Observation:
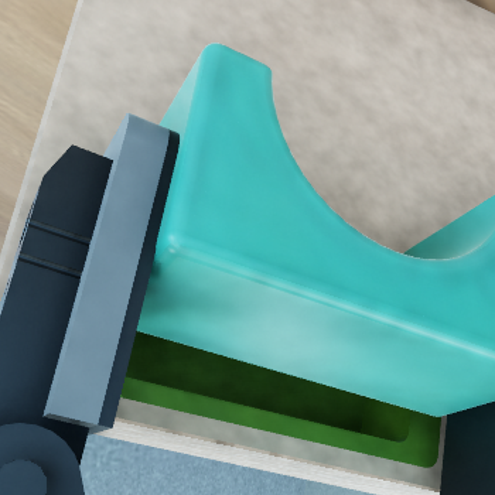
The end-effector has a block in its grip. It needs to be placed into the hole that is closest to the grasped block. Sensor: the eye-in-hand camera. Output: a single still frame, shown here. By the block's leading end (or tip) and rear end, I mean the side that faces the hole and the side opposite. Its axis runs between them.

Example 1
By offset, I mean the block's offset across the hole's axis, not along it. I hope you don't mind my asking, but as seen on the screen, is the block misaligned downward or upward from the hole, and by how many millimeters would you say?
Upward, 3.0 mm

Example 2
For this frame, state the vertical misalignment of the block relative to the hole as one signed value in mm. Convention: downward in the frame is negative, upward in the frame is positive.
+3.0 mm

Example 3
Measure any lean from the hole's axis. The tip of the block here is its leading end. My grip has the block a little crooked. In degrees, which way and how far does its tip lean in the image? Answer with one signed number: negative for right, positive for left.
5°

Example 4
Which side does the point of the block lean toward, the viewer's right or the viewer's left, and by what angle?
The viewer's left, 5°

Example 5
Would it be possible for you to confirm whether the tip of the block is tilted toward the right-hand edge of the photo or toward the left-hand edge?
It is tilted toward the left-hand edge.

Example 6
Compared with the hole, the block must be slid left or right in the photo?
Left

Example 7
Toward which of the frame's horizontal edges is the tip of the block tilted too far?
Toward the bottom edge

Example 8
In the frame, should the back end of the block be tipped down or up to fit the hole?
down
